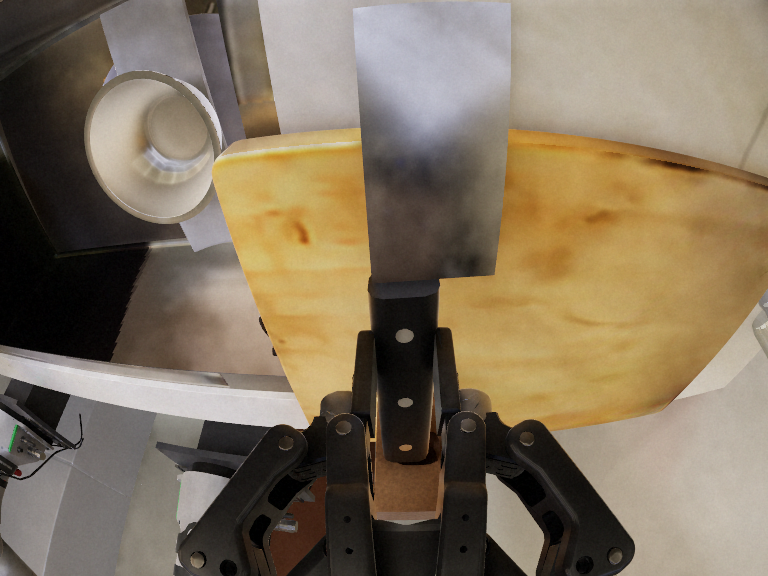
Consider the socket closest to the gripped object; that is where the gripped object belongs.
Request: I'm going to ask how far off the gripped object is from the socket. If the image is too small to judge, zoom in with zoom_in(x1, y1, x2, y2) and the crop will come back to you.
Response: zoom_in(330, 300, 520, 490)
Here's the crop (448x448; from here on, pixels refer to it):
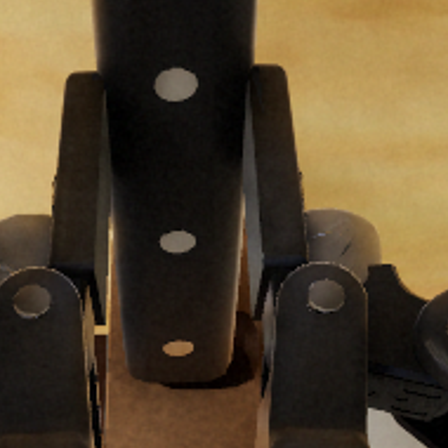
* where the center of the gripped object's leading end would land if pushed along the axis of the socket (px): [178, 350]

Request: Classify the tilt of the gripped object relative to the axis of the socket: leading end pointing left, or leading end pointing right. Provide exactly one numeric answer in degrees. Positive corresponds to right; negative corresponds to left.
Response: 0
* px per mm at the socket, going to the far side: 3.6

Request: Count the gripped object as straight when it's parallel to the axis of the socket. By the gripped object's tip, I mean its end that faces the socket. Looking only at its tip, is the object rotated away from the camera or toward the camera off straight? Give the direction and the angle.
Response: Toward the camera, 10°
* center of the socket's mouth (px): [202, 348]
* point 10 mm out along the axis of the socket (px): [203, 334]

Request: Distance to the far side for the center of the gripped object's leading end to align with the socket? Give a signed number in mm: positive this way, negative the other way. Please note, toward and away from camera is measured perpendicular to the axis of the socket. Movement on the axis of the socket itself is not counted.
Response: 0.6
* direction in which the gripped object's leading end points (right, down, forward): [0.06, 0.83, 0.56]
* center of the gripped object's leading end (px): [178, 348]
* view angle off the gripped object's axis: 30°
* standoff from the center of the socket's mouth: 1.5 mm

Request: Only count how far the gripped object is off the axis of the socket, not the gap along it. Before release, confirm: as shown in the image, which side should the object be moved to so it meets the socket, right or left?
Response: Right

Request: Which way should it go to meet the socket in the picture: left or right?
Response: Right
